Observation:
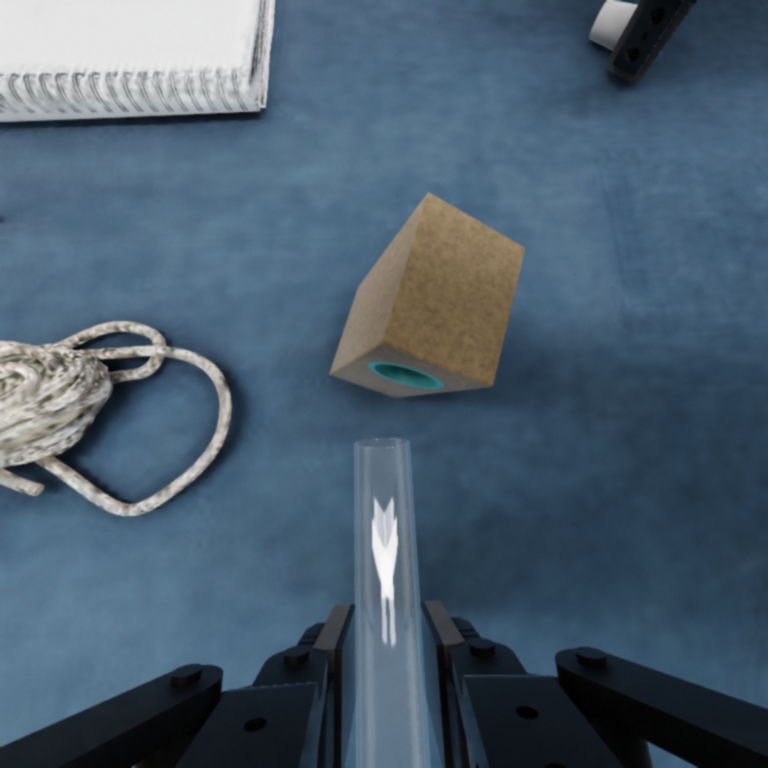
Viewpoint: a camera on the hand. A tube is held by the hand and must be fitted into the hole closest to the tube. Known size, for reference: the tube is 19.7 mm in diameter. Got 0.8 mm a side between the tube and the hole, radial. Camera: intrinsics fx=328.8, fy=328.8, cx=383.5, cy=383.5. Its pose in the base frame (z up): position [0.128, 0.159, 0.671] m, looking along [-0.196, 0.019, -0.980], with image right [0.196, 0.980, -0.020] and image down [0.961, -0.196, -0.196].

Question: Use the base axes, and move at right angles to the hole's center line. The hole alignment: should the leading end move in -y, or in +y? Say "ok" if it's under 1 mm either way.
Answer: +y
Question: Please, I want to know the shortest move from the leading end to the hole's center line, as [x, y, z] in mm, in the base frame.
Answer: [0.8, 1.5, 13.3]
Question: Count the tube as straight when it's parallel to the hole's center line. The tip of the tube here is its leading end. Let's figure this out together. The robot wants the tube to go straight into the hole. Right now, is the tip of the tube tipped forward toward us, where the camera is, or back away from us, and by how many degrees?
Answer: Back away from us, 10 degrees.
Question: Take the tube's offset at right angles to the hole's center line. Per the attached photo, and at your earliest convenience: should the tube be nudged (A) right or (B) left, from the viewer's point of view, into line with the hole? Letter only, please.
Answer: A
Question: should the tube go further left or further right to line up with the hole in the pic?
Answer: further right
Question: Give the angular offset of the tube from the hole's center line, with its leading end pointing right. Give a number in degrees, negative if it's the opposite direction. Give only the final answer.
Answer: -18
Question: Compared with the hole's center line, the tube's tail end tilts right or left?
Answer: Right
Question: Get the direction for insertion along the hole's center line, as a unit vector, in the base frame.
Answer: [-0.89, 0.46, 0.00]
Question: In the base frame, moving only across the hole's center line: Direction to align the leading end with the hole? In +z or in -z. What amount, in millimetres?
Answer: +z, 13 mm
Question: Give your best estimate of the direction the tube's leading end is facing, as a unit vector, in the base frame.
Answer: [-0.98, 0.15, -0.15]
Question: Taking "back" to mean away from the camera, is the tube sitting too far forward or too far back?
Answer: too far back
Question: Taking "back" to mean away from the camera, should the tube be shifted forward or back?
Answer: forward
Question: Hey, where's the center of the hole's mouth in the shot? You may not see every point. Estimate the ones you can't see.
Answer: (405, 376)
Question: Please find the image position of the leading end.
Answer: (381, 442)
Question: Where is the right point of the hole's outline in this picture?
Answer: (436, 385)
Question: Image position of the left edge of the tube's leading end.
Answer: (353, 443)
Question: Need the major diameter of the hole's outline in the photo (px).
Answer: 65 px
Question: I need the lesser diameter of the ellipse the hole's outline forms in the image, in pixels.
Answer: 14 px
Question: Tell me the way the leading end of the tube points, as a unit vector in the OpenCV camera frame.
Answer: [-0.04, -0.94, 0.34]
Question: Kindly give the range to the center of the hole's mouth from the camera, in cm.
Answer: 10.7 cm
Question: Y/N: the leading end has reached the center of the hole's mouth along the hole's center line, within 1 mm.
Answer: No
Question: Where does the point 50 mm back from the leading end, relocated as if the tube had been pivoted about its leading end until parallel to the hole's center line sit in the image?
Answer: (338, 592)
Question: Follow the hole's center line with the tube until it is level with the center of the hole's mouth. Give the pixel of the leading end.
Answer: (399, 383)
